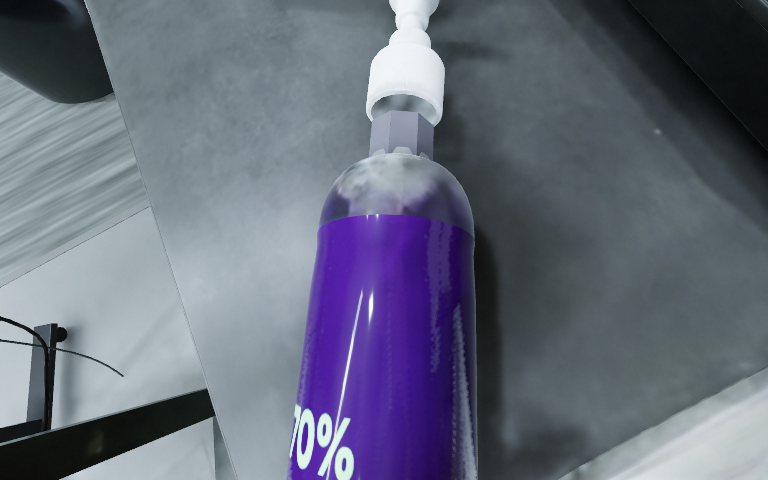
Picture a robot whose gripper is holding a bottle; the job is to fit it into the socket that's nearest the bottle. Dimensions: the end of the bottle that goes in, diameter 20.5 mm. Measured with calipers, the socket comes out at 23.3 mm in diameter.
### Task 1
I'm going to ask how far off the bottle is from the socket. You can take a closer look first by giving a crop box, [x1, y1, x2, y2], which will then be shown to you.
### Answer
[240, 30, 580, 370]
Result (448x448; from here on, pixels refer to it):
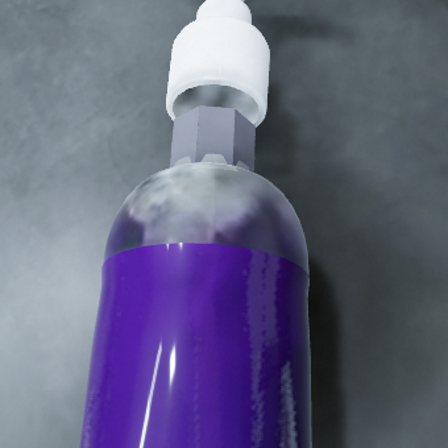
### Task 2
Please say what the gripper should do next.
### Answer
Tilt the bottle's tail end 4° away from the camera, pivoting on its leading end. Move the bottle 2.8 mm away from the camera. Then slide it straight in.
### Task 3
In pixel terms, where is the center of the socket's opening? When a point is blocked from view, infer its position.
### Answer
(215, 111)
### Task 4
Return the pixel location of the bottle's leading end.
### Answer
(213, 132)
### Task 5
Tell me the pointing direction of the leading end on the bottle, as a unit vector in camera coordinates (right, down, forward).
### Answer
[0.06, -0.95, 0.30]
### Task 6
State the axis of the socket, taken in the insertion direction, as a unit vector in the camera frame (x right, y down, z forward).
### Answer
[0.09, -0.97, 0.23]
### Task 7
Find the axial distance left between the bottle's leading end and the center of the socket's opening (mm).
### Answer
7.8 mm
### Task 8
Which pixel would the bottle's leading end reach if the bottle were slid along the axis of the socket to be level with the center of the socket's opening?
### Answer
(215, 105)
